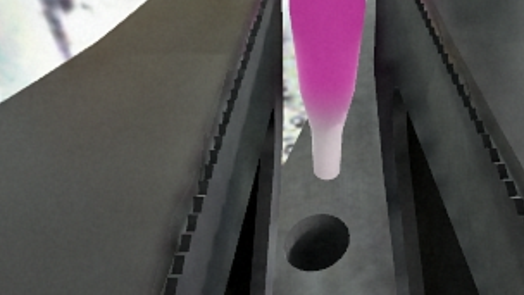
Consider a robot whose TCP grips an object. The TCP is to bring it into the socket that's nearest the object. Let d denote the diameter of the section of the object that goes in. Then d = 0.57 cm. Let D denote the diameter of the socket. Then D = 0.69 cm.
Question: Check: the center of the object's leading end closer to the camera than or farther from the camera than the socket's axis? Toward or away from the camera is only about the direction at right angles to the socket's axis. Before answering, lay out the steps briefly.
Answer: Leading end at [326, 169], socket at [316, 241]
Gap along the axis ≈ 3.1 mm
Pushed straight in, it lands at [332, 189]
Its miss has a component of 44.6 px farther from the camera
Scale that way ≈ 7.45 px/mm
Offset = 44.6 / 7.45 = 6.0 mm
Answer: Farther
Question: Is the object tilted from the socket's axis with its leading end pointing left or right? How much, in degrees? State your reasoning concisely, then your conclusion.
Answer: Leading end at [326, 169]
20 mm back along its center line: [327, 23]
If it were straight, that would be at [284, 26]
The difference has a component of 41.5 px right
At about 10.56 px/mm, that's 41.5 / 10.56 = 3.9 mm
Its back end leans asin(3.9 / 20) = 11° that way, so its leading end points left
Answer: Left, 11°
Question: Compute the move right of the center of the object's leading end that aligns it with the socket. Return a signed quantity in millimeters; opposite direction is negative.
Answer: -3.2
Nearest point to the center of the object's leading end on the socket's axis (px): [310, 222]
